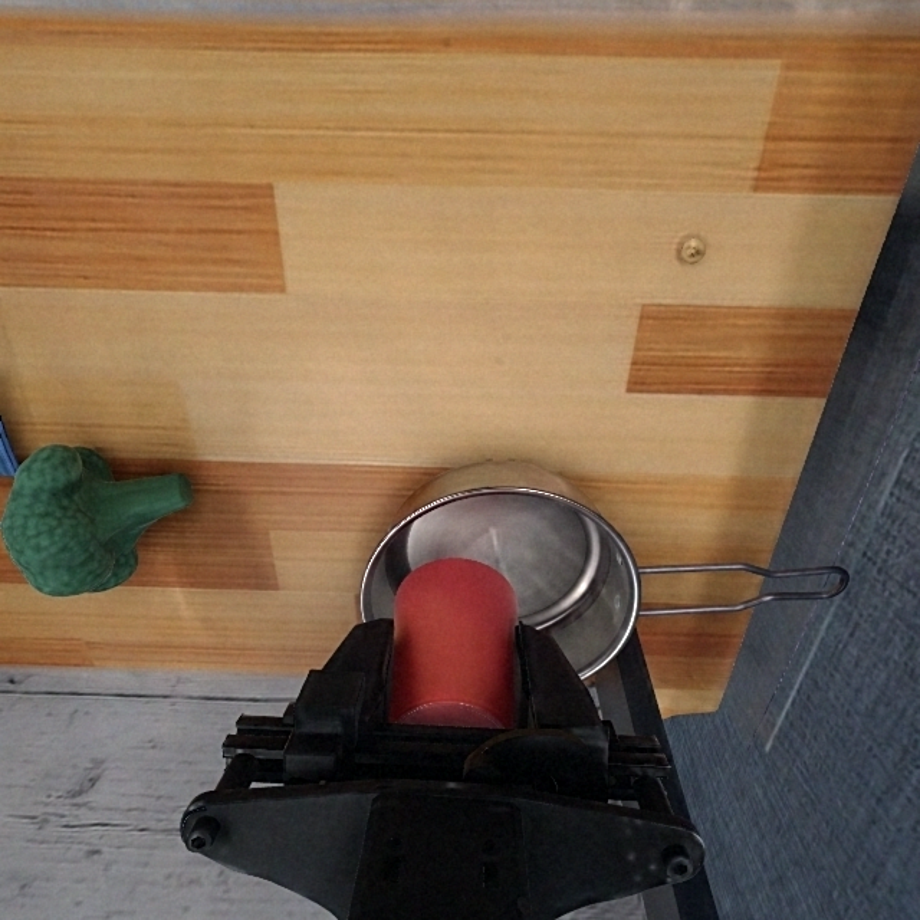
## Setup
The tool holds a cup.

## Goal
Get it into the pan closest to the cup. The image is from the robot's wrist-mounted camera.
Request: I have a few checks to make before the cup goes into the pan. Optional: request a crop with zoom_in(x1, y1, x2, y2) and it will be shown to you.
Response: zoom_in(210, 260, 760, 810)
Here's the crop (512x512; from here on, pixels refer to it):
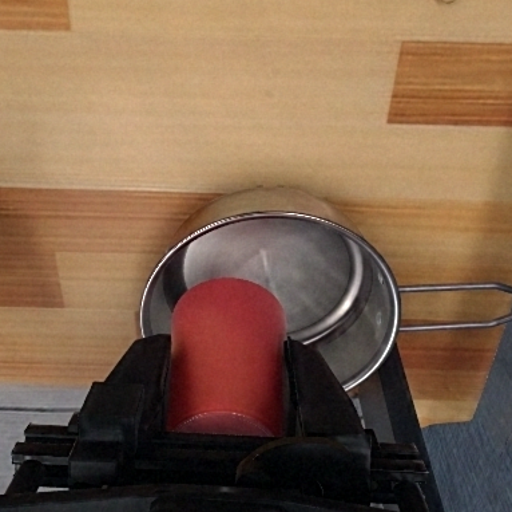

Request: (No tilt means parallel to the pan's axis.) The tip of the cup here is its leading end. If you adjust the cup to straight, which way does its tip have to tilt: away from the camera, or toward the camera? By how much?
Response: Toward the camera, 2 degrees

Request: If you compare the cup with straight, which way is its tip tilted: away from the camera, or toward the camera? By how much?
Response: Away from the camera, 2 degrees

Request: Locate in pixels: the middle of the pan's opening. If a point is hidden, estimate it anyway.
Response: x=269, y=321

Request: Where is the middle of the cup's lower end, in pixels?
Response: x=229, y=324

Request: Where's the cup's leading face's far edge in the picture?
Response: x=230, y=367

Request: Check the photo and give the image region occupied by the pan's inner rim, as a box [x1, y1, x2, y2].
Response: [149, 219, 390, 402]

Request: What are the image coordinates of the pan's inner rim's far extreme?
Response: x=268, y=403

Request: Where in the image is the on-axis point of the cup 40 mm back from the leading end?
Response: x=224, y=414

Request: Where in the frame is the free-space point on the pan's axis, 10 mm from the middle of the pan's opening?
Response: x=270, y=341

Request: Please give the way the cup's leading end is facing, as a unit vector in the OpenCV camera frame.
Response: [0.03, -0.45, 0.90]

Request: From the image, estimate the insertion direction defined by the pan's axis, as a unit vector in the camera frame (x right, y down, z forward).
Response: [0.02, -0.48, 0.88]

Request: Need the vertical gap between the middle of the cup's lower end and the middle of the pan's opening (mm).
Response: 1.7 mm

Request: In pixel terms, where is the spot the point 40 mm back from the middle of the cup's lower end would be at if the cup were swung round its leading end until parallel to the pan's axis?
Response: x=225, y=418
